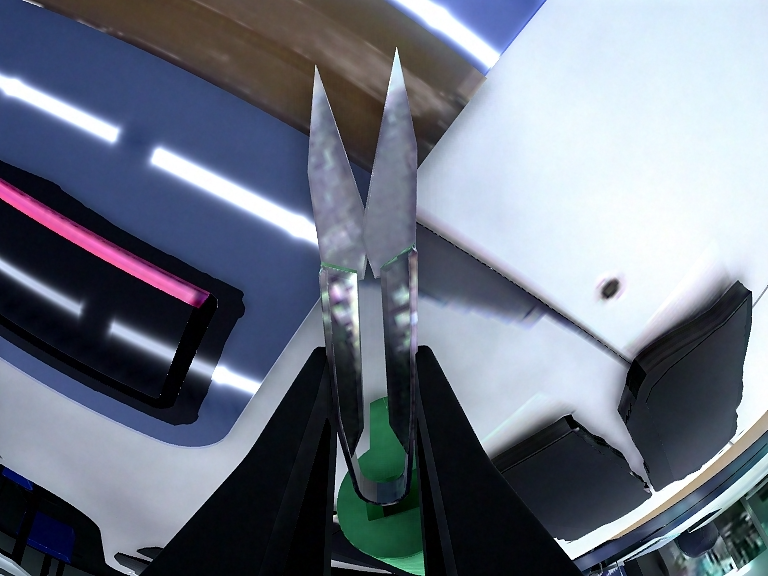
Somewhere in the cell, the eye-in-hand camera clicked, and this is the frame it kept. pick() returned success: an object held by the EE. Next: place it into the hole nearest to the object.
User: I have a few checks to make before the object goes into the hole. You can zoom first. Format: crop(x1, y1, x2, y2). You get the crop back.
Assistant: crop(200, 286, 490, 576)
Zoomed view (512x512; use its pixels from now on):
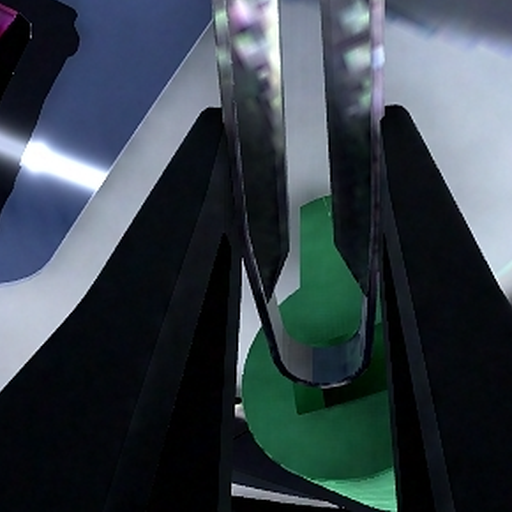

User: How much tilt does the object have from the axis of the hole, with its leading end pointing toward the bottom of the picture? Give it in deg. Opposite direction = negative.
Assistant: 15

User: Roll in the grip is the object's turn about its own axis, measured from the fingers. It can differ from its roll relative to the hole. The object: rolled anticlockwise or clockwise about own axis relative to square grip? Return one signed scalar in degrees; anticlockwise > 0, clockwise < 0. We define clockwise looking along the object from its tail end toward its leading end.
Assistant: 1

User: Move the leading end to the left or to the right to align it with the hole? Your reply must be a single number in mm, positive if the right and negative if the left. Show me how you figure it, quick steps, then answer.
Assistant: Leading end at [324, 370], hole at [347, 367]
Gap along the axis ≈ 11.6 mm
Pushed straight in, it lands at [349, 391]
Its miss has a component of 1.9 px to the right
Scale that way ≈ 5.21 px/mm
Offset = 1.9 / 5.21 = 0.4 mm
Answer: -0.4

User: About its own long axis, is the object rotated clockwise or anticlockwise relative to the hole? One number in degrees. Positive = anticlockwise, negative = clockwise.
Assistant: -5

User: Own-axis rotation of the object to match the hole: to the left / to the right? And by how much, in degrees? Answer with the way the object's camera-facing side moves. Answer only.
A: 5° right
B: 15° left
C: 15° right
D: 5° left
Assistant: A

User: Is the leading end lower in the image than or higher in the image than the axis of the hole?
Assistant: lower

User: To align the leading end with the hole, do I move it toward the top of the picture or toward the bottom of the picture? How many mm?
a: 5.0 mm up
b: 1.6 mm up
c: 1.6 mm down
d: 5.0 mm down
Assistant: a

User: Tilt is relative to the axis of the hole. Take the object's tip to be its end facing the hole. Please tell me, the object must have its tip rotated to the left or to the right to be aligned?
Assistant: To the right.

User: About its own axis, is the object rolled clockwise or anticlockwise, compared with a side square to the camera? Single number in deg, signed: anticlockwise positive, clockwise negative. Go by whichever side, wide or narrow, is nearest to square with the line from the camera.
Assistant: -2

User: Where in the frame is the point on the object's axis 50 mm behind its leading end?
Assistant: [309, 119]

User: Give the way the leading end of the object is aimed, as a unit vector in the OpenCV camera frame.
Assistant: [0.03, 0.93, 0.37]

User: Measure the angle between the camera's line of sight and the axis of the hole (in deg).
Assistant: 30°
